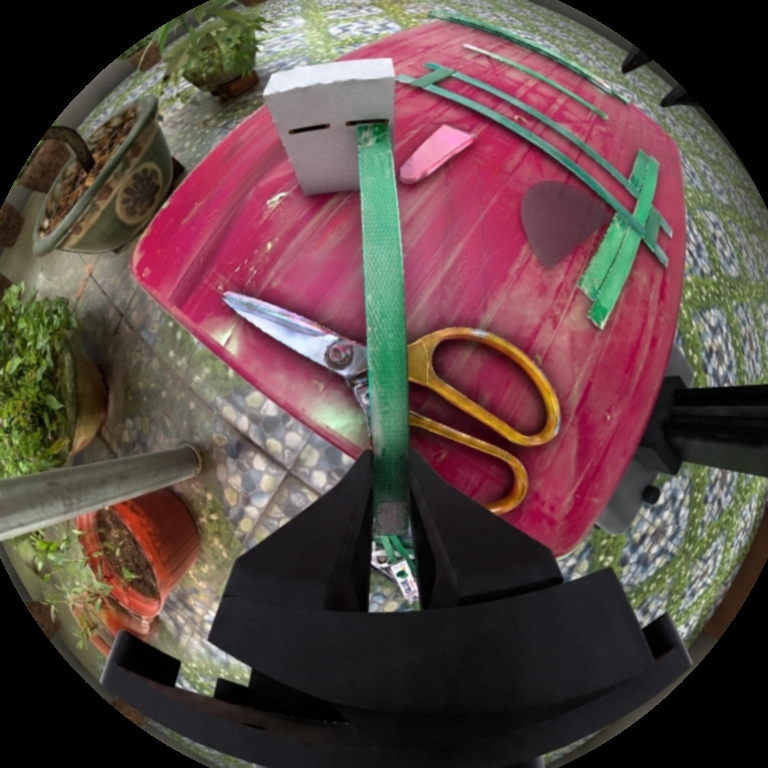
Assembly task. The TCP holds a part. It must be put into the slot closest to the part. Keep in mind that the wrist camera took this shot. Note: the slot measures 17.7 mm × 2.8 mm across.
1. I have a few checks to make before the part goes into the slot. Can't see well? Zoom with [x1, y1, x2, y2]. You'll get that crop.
[320, 80, 420, 180]
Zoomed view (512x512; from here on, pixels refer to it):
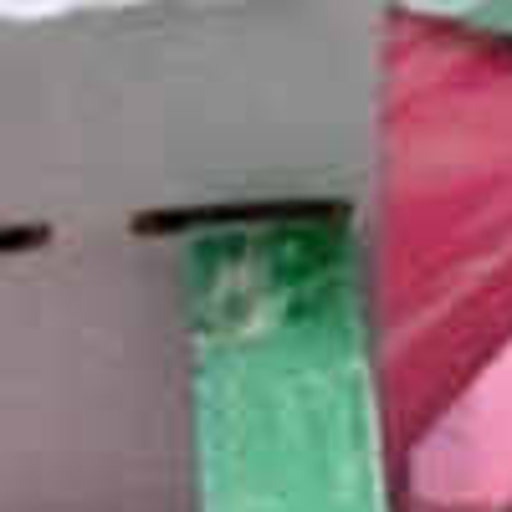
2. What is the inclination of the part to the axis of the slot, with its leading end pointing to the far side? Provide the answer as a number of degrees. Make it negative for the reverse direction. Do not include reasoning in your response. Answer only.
-7
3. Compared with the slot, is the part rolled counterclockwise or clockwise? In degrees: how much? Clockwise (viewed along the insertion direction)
1 degree clockwise
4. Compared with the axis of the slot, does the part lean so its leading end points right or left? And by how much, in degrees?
0 degrees
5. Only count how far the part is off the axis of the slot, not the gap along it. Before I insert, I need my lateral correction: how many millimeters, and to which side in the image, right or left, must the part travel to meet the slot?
3 mm, left
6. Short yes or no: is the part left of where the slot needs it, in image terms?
No
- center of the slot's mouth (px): (241, 215)
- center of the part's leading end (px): (268, 225)
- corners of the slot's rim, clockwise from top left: (149, 212), (332, 201), (332, 221), (152, 232)
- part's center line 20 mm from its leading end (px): (274, 360)
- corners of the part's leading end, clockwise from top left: (190, 226), (345, 220), (345, 226), (191, 232)
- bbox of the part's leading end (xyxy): [190, 220, 345, 232]
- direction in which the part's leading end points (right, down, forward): [-0.05, -1.00, -0.08]
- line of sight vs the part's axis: 43 degrees
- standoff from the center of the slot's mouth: 1 mm
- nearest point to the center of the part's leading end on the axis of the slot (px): (241, 223)
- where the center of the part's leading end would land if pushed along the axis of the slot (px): (267, 217)
